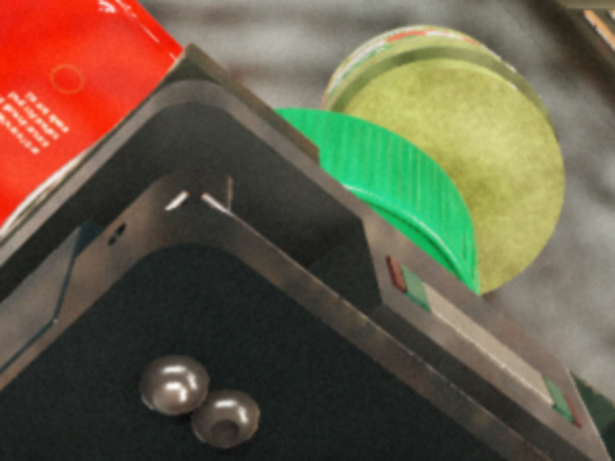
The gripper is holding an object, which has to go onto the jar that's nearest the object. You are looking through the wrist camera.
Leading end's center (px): [302, 253]
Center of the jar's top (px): [444, 187]
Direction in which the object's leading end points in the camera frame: [0.02, -0.54, 0.84]
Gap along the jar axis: 47.2 mm
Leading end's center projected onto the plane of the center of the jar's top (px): [311, 187]
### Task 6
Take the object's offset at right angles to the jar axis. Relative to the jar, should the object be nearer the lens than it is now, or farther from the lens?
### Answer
Farther
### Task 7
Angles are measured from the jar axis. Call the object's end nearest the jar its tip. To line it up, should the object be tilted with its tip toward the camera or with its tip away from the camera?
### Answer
Tilt it 21° with its tip away from the camera.
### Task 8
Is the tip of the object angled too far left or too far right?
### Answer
Too far right
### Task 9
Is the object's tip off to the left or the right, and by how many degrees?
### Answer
The right, 6°
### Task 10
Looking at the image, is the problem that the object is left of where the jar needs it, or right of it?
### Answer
It's left of it.
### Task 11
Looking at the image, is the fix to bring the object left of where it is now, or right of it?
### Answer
The fix is to bring it right.
